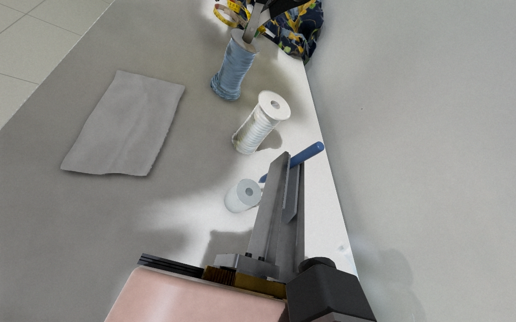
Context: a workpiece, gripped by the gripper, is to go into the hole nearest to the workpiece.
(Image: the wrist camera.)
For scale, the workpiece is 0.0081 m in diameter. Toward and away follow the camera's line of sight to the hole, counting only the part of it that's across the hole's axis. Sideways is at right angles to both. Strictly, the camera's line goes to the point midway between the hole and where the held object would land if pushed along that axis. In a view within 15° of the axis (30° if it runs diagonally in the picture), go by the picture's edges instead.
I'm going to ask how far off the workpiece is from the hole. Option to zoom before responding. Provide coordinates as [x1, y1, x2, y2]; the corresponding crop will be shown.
[210, 150, 310, 250]
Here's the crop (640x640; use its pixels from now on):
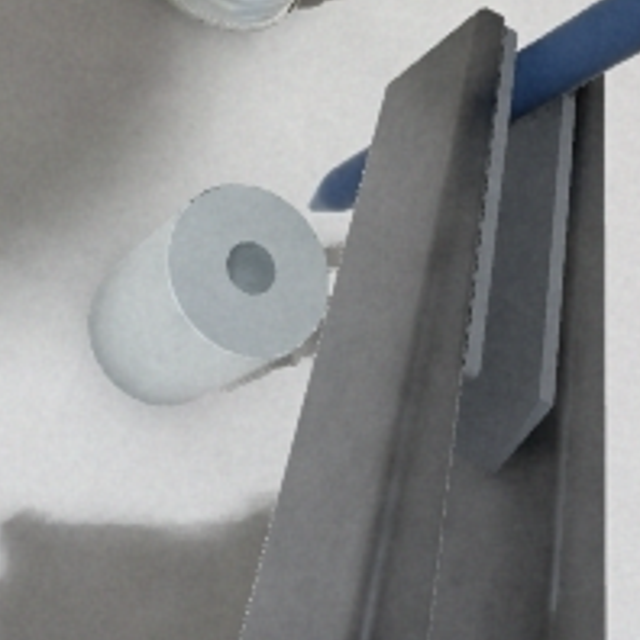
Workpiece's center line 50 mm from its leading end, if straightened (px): [469, 97]
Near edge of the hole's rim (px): [231, 281]

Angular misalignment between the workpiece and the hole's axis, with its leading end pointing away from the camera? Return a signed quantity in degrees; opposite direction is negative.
+4
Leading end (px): [310, 208]
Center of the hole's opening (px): [251, 268]
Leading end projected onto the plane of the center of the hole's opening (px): [243, 254]

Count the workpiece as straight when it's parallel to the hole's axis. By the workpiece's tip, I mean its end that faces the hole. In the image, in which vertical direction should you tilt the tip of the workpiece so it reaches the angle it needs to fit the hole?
Down
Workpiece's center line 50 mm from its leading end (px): [461, 119]
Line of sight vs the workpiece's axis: 31°
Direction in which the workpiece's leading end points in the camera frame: [-0.45, 0.37, 0.82]
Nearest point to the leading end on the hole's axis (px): [319, 222]
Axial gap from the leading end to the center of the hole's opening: 28.7 mm

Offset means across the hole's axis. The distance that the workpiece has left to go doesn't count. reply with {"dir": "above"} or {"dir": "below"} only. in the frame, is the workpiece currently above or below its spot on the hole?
{"dir": "above"}

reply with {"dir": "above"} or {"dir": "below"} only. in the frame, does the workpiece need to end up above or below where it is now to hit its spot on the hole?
{"dir": "below"}
